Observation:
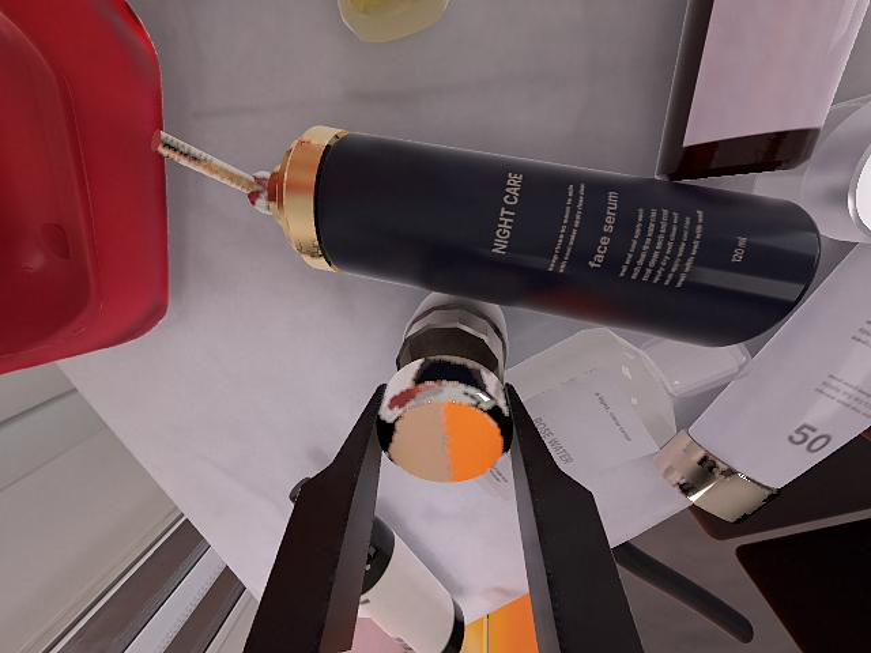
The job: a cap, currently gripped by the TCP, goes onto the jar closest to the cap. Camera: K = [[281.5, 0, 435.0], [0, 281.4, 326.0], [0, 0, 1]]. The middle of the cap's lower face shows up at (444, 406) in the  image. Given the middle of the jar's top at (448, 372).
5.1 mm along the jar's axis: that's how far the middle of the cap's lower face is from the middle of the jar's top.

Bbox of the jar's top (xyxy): [396, 322, 504, 415]
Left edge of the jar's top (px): (396, 360)
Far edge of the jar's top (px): (439, 414)
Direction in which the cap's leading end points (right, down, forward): [0.05, -0.47, 0.88]
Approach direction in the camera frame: [0.17, -0.40, 0.90]
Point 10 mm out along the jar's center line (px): (444, 391)
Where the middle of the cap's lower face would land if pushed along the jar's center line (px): (446, 397)

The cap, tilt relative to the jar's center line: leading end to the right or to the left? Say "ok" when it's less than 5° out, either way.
Left

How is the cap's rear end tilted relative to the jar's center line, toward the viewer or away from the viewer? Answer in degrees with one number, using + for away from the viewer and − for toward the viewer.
3

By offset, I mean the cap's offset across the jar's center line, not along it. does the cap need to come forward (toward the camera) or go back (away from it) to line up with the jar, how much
forward, 9.9 mm

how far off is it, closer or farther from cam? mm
farther, 9.9 mm
